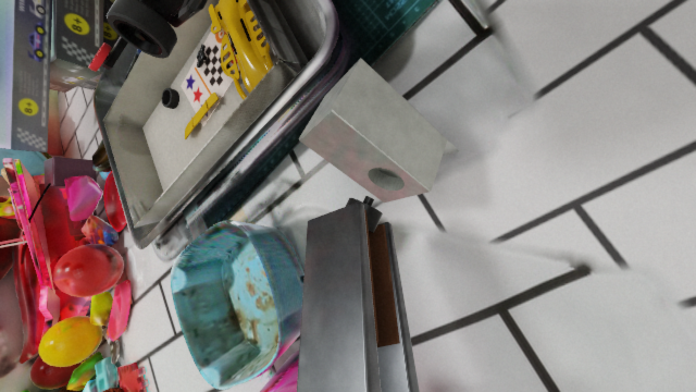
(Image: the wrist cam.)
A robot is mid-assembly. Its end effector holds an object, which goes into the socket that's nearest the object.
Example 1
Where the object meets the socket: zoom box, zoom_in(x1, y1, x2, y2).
zoom_in(330, 130, 440, 240)
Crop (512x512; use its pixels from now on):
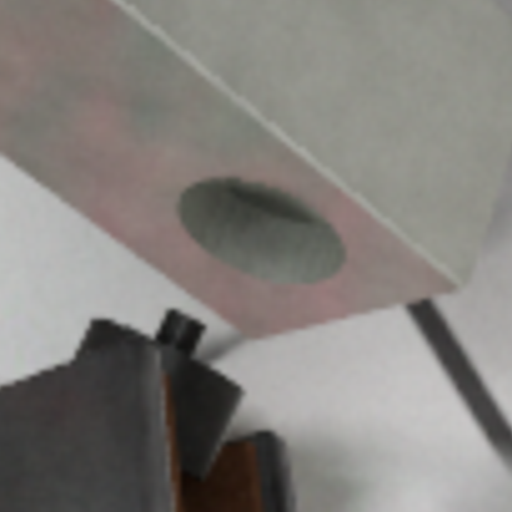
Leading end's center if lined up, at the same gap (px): (215, 341)
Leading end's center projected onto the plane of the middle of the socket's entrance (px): (232, 209)
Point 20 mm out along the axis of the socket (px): (189, 407)
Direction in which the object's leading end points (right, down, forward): [0.45, -0.89, 0.12]
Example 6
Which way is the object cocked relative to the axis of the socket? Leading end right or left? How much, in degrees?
3° right
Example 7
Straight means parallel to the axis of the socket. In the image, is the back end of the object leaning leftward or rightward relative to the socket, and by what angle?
Leftward, 3°
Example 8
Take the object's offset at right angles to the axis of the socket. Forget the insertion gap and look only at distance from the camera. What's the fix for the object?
Move it away from the camera.
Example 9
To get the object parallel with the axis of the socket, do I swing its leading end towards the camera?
No
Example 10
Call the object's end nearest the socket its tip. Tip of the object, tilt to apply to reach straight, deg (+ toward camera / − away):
-17°
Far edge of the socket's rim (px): (242, 272)
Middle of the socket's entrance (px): (259, 233)
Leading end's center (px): (186, 318)
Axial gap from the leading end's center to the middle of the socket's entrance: 13 mm
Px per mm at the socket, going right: 10.1
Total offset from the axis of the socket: 4 mm
